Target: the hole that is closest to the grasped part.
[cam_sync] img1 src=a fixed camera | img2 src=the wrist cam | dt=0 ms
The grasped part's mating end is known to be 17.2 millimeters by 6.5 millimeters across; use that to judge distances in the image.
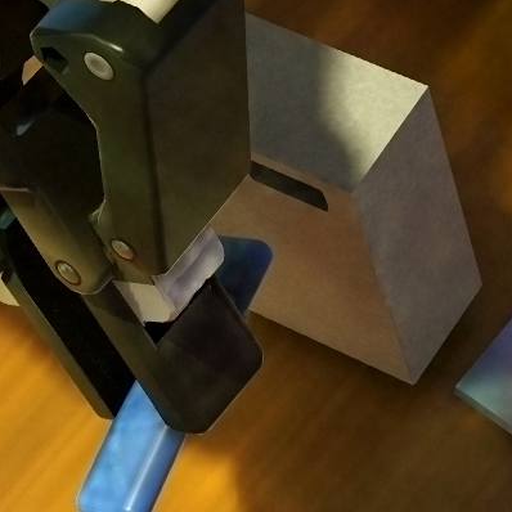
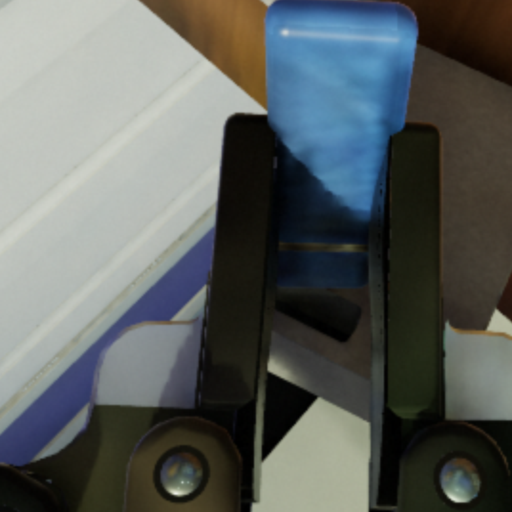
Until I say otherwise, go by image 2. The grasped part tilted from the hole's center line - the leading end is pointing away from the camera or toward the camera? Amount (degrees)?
toward, 10°
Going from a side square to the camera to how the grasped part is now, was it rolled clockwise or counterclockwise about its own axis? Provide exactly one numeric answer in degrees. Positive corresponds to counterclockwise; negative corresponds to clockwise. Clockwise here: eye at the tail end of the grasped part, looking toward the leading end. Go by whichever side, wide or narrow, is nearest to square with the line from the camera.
+7
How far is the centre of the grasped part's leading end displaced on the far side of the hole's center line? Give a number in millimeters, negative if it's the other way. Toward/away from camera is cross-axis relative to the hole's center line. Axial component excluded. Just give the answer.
-0.2
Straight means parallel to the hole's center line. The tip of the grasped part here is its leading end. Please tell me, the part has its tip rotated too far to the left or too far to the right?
Too far to the right.
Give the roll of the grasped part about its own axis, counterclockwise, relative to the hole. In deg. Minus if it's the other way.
+27
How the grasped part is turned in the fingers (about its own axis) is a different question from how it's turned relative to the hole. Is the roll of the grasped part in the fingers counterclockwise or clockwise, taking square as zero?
counterclockwise
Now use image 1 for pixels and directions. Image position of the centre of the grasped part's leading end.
[242, 239]
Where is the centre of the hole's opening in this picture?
[285, 184]
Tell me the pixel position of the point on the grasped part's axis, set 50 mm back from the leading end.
[120, 482]
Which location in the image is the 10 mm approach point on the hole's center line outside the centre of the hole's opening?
[256, 225]
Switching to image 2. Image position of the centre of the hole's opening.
[310, 303]
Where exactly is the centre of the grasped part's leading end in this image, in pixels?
[318, 277]
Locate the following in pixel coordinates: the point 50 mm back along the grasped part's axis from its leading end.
[345, 56]
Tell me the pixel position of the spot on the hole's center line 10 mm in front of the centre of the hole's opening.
[314, 283]
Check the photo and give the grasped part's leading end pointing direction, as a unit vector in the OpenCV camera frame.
[-0.10, 0.61, 0.79]
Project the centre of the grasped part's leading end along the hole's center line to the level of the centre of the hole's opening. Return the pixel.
[312, 305]
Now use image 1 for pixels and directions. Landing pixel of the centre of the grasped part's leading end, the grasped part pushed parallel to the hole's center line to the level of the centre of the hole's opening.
[283, 183]
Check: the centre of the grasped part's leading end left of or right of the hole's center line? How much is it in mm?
left, 0.4 mm
